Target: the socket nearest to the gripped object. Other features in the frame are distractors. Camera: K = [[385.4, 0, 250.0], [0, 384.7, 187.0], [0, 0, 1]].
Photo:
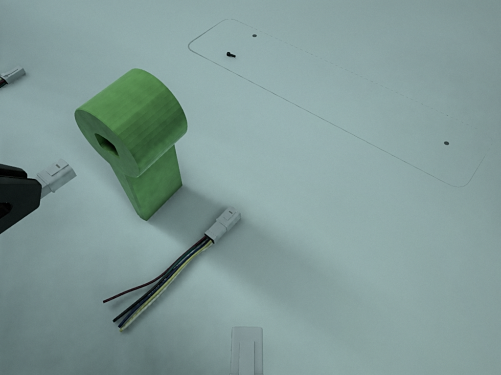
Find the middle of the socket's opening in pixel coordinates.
[106, 145]
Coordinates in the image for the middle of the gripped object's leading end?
[68, 166]
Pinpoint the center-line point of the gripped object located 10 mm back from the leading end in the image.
[51, 177]
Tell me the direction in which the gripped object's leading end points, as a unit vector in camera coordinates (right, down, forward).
[0.68, -0.60, 0.42]
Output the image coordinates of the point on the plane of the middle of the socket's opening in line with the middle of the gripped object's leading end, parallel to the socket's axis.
[98, 142]
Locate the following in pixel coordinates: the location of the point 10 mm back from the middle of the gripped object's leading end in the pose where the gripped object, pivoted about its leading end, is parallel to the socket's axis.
[53, 179]
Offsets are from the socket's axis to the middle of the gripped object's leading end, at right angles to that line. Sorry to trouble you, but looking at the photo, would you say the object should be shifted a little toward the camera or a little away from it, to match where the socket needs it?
toward
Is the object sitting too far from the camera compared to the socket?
Yes
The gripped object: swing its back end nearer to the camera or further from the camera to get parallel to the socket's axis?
Nearer
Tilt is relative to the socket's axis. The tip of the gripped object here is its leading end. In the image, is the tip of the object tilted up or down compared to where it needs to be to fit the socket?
down
